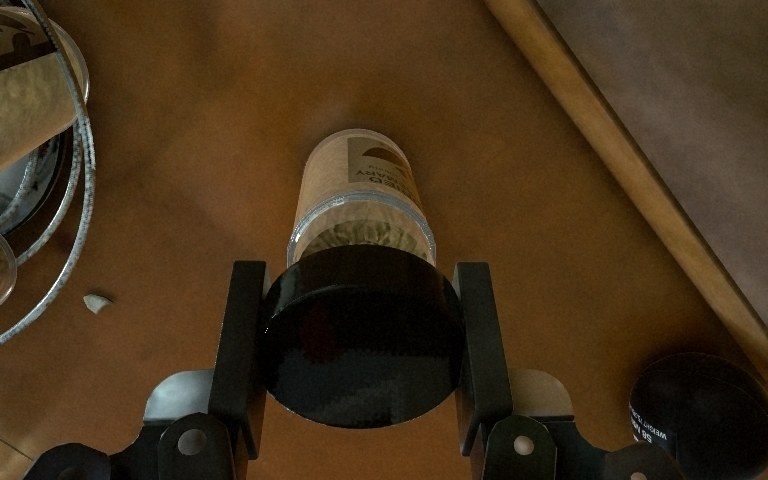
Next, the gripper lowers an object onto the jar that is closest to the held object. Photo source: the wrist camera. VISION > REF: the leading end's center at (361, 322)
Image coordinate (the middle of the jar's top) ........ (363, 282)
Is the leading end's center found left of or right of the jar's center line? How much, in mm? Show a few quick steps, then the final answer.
Leading end at (361, 322), jar at (363, 282)
Gap along the axis ≈ 32.3 mm
Pushed straight on, it lands at (358, 259)
Its miss has a component of 3.7 px left
Scale that way ≈ 3.69 px/mm
Offset = 3.7 / 3.69 = 1.0 mm
=> 1.0 mm left
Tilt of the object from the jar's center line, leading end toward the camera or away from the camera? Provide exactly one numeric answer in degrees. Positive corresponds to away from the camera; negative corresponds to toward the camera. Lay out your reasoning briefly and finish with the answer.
If it were straight, the object would be seen about 31° from end-on
It's seen about 44° from end-on
Its back end leans 44 - 31 = 13° away from the camera, so its leading end points toward the camera
=> -13
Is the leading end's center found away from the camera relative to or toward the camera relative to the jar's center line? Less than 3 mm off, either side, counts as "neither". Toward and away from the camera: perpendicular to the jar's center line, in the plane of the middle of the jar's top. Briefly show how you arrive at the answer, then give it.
Leading end at (361, 322), jar at (363, 282)
Gap along the axis ≈ 32.3 mm
Pushed straight on, it lands at (358, 259)
Its miss has a component of 23.8 px toward the camera
Scale that way ≈ 3.29 px/mm
Offset = 23.8 / 3.29 = 7.2 mm
=> Toward
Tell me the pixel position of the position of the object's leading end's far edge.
(366, 387)
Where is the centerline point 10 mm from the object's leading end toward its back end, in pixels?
(362, 355)
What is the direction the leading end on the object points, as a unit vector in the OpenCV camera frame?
[-0.03, -0.60, 0.80]
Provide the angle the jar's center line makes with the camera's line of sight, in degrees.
28
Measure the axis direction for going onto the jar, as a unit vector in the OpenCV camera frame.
[-0.06, -0.41, 0.91]
